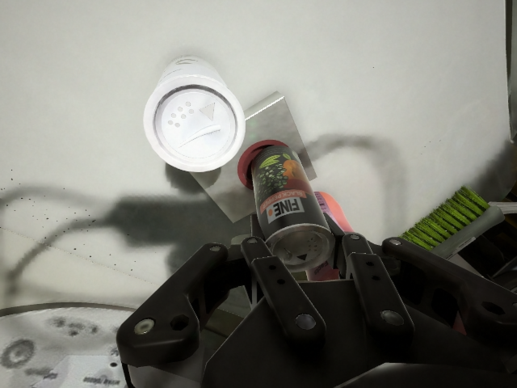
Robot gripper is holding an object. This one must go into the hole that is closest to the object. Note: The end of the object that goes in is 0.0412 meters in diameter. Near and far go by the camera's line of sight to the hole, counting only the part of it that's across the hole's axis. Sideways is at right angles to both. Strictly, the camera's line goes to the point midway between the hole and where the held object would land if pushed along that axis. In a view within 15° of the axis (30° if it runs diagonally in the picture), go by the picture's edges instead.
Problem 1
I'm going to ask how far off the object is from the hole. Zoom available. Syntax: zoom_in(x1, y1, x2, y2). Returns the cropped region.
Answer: zoom_in(200, 100, 380, 280)
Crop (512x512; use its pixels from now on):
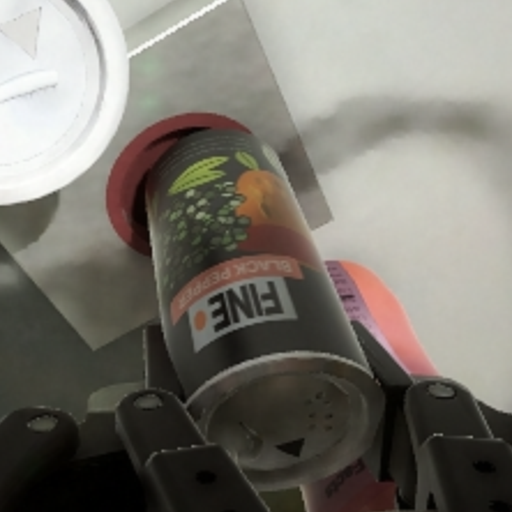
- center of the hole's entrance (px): (189, 192)
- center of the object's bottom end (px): (214, 190)
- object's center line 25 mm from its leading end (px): (228, 242)
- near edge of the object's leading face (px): (185, 135)
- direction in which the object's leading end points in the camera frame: [-0.09, -0.63, 0.77]
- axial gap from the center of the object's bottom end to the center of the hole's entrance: 5 mm
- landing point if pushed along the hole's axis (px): (210, 183)
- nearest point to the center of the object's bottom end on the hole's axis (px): (193, 199)
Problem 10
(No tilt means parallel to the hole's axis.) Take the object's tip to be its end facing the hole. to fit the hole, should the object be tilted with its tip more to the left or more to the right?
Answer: left
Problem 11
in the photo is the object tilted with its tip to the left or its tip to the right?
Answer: right
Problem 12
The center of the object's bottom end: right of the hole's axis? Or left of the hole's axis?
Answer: right
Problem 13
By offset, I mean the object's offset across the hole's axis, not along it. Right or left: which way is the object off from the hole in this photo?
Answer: It's off to the right.
